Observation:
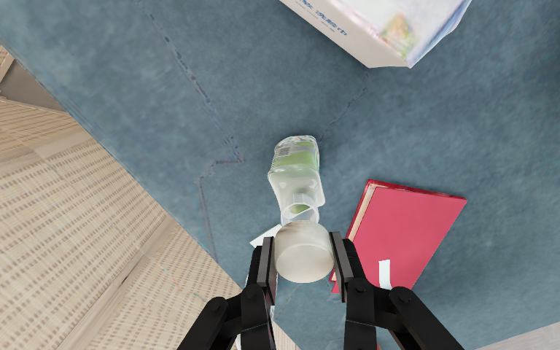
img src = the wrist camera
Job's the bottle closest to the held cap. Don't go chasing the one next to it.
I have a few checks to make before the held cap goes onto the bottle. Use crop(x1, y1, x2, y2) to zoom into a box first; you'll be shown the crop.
crop(240, 160, 380, 300)
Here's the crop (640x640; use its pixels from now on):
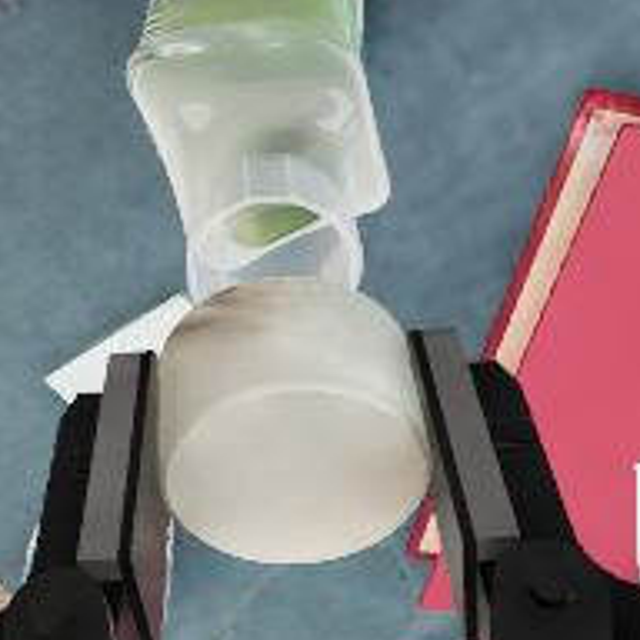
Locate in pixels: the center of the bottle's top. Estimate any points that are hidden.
(273, 269)
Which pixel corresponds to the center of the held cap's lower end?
(283, 372)
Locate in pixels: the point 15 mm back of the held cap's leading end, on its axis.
(292, 452)
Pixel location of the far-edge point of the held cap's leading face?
(292, 457)
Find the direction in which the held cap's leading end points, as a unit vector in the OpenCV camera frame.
[0.00, -0.50, 0.86]
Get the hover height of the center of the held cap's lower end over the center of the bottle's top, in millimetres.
36.8
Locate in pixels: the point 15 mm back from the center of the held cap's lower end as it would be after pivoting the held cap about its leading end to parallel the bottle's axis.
(291, 443)
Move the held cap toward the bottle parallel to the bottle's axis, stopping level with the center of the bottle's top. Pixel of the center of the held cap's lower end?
(269, 240)
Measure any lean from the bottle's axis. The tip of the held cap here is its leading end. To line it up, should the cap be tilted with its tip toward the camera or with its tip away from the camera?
Tilt it 7° with its tip away from the camera.
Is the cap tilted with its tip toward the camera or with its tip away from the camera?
It's tilted 7° with its tip toward the camera.
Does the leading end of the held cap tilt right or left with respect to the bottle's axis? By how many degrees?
0°
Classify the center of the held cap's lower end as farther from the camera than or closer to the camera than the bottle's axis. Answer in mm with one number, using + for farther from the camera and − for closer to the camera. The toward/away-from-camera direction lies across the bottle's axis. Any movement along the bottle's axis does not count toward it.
-6.5
